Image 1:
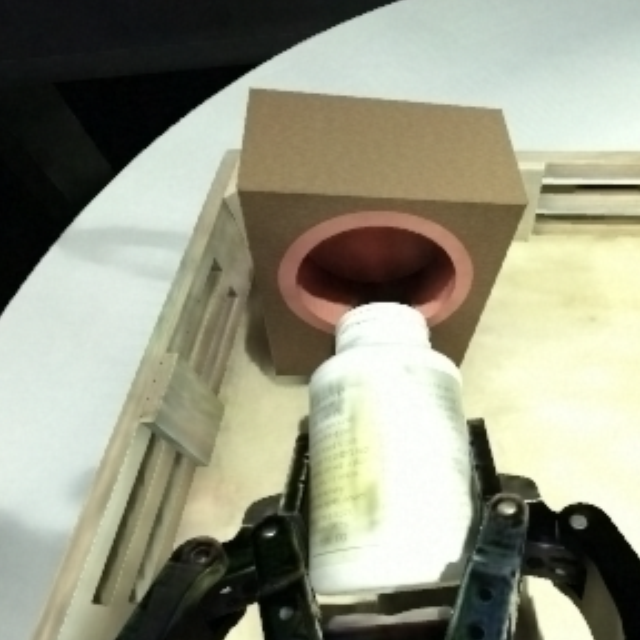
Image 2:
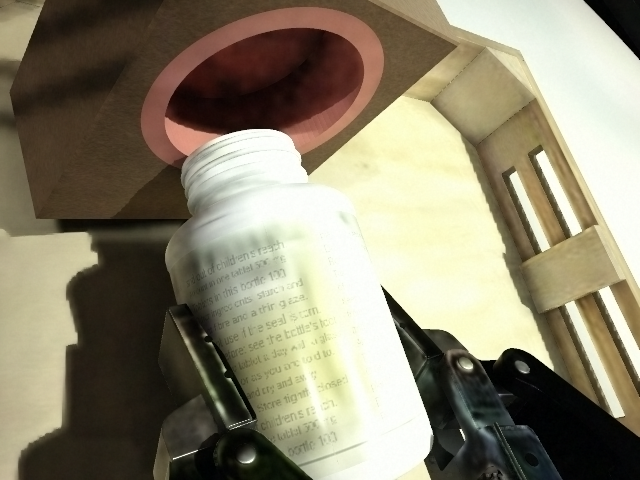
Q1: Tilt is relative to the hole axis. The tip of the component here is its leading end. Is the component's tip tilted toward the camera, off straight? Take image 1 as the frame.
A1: Yes.
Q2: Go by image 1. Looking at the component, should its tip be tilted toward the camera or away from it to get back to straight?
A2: away
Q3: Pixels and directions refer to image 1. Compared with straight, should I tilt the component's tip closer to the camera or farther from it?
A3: Farther from the camera.
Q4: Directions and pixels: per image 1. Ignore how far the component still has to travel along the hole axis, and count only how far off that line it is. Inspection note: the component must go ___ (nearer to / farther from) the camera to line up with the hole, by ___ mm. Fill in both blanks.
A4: Nearer to, 21.6 mm
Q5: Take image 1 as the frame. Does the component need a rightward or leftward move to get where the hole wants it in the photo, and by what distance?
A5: Leftward, 0.7 mm
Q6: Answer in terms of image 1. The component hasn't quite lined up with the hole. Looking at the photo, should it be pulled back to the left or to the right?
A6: It should be pulled back to the left.
